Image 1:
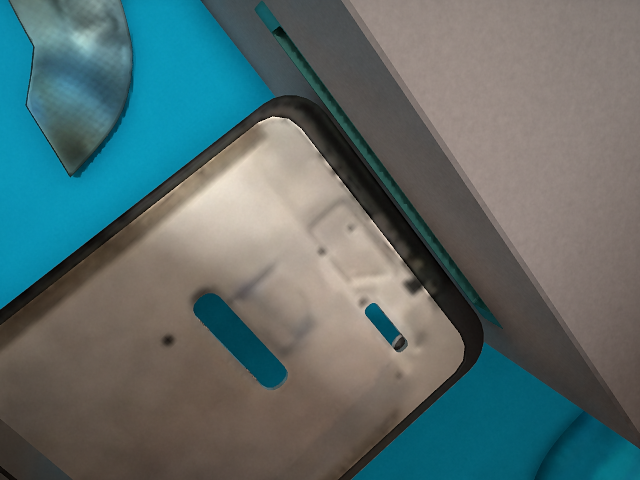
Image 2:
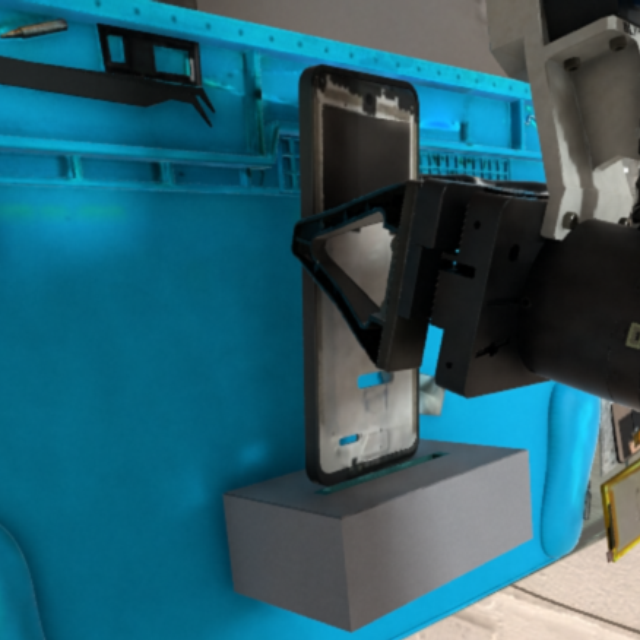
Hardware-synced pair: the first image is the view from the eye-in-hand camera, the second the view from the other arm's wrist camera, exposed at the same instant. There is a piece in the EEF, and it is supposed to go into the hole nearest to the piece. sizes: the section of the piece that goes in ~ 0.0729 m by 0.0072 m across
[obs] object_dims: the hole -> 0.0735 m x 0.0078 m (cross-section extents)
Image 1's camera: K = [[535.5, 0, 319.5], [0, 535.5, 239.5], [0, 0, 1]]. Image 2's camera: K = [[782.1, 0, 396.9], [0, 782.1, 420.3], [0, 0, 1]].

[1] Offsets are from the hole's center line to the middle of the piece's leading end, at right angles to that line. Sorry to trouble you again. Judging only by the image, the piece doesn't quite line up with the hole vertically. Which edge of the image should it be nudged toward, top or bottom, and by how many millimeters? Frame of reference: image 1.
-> Top, 7 mm
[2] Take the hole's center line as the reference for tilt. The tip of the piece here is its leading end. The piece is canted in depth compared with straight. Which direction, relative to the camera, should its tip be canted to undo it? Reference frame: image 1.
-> Toward the camera
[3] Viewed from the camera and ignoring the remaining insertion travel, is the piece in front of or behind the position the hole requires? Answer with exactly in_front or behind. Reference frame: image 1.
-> behind
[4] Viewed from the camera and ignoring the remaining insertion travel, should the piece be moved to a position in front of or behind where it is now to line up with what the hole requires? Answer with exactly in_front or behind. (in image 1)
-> in_front
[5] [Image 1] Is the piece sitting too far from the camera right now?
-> Yes
